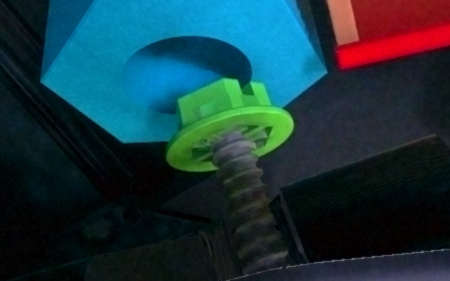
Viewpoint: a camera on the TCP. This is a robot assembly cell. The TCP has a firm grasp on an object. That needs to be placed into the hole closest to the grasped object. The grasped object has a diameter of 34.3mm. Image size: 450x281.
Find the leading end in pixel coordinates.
(217,102)
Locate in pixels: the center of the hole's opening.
(186,78)
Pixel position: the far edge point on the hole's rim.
(190,114)
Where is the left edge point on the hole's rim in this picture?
(120,84)
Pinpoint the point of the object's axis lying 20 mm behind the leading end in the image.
(238,170)
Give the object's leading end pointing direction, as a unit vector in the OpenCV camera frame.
[-0.24, -0.84, 0.48]
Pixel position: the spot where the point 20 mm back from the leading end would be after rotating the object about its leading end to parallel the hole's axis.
(225,168)
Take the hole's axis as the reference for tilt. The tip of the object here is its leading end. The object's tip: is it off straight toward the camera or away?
Toward, by 7.1°.
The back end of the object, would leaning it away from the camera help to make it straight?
No
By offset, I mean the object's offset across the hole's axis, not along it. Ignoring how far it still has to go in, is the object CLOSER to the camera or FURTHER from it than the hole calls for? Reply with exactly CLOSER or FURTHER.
CLOSER
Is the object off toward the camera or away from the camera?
toward the camera
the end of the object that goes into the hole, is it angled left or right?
left
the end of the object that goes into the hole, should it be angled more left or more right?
right
